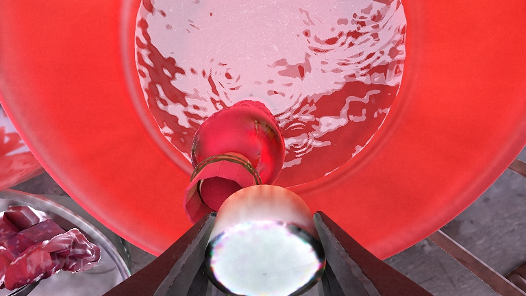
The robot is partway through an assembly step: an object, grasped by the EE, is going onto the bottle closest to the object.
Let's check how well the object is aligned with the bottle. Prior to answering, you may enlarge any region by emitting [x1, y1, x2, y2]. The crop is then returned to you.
[120, 46, 370, 296]
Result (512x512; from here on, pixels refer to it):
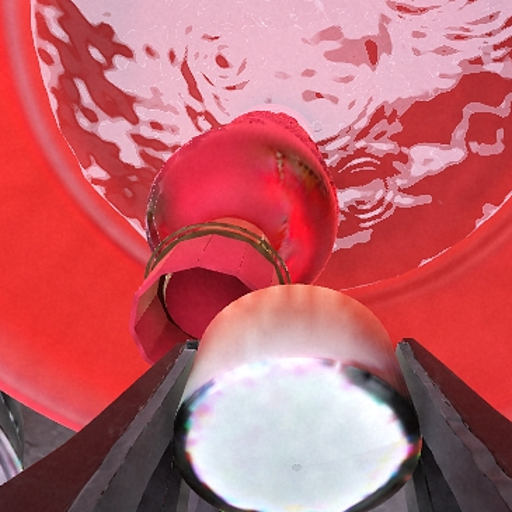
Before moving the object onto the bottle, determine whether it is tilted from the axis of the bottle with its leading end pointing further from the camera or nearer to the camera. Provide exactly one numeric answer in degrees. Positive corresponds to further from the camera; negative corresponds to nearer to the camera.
-4
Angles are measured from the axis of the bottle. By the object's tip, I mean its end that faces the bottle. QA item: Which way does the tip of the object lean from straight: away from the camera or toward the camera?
The tip leans 4° toward the camera.
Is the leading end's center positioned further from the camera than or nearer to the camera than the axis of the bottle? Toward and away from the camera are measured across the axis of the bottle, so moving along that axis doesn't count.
Nearer
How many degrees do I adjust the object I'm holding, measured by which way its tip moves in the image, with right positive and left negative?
3°
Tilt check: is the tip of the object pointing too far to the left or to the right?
left
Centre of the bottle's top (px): (203, 330)
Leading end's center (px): (295, 364)
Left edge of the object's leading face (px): (198, 348)
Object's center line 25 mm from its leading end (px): (295, 468)
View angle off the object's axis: 44°
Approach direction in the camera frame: [0.03, -0.33, 0.94]
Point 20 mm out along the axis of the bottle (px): (181, 386)
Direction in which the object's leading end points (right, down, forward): [0.00, -0.40, 0.92]
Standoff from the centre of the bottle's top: 12.5 mm
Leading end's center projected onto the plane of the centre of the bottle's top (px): (296, 331)
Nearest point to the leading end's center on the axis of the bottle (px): (191, 362)
